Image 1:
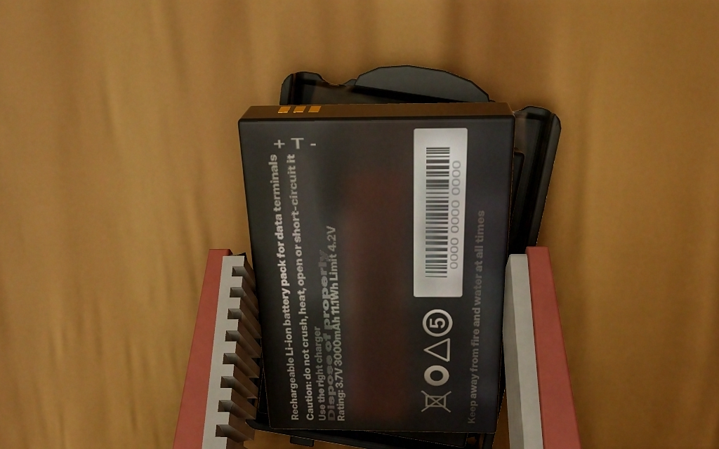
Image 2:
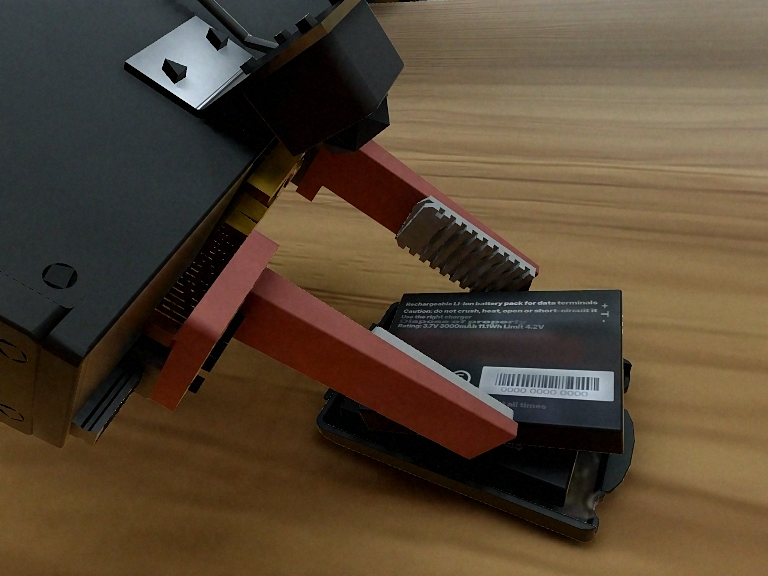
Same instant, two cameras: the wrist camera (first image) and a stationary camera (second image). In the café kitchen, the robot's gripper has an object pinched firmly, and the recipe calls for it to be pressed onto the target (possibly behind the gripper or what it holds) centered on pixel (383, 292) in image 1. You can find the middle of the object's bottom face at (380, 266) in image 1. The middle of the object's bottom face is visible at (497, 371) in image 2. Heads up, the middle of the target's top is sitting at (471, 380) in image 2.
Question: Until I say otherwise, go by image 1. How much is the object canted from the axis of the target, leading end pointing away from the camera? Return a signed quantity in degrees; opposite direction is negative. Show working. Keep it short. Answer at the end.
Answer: If it were straight, the object would be seen about 18° from end-on
It's seen about 28° from end-on
Its tail end leans 28 - 18 = 10° farther from the camera, so its leading end points closer to the camera
Answer: -10
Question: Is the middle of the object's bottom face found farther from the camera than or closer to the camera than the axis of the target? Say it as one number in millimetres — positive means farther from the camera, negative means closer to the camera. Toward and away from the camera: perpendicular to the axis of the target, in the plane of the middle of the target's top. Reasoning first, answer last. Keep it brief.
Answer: Image 1: leading end at (380, 266), target at (383, 292)
Image 2: leading end at (497, 371), target at (471, 380)
Let g be the gap along the axis, d the offset away from image 1's camera, and s the offset to the right in image 1
s ≈ -1.4 mm
In image 1 it looks -5.1 mm out along the axis: 0.33 g + 0.94 d + 0.01 s = -5.1
In image 2 it looks 2.8 mm out along the axis: 0.61 g + 0.28 d - 0.74 s = 2.8
Solving: g = 6.4 mm, d = -7.7 mm
Answer: -7.7
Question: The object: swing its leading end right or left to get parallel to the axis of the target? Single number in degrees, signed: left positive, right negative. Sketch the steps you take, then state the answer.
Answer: Leading end at (380, 266)
10 mm back along its center line: (378, 290)
If it were straight, that would be at (378, 282)
The difference has a component of 1.8 px right
At about 5.18 px/mm, that's 1.8 / 5.18 = 0.3 mm
Its tail end leans asin(0.3 / 10) = 2° that way, so its leading end points left
Answer: -2
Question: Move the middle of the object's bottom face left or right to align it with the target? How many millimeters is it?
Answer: 1.4 mm right
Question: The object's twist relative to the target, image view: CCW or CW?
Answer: CCW
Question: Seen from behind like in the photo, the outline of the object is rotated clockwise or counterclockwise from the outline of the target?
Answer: counterclockwise
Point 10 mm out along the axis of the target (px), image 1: (380, 308)
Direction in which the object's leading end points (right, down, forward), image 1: [0.07, -0.41, 0.91]
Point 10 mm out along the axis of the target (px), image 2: (470, 360)
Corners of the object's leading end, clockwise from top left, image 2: (410, 313), (623, 313), (624, 456), (367, 430)
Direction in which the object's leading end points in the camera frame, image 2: [0.30, 0.74, 0.61]
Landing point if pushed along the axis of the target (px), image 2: (496, 384)
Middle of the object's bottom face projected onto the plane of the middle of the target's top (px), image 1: (382, 257)
